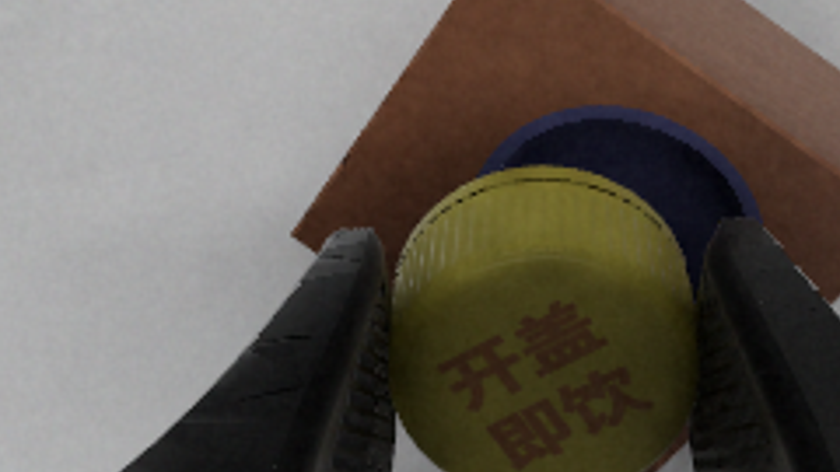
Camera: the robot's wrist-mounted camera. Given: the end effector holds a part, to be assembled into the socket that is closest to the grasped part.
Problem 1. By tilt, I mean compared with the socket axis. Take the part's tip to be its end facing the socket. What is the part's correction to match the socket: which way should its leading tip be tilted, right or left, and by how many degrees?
Right, 12.3 degrees

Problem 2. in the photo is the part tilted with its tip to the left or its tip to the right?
left

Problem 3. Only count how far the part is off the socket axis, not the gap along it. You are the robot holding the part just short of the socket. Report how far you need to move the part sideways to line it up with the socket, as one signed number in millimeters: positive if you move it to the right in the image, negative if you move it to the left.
+6 mm

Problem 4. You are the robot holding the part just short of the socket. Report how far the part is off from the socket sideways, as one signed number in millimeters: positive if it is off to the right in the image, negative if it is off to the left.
-6 mm

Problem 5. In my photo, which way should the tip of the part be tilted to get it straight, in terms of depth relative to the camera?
Toward the camera

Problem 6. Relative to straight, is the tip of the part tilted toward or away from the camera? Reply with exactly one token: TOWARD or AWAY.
AWAY

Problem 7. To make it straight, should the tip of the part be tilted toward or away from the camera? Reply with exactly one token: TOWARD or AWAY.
TOWARD

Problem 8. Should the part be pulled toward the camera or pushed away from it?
pushed

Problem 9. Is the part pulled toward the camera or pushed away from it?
pulled
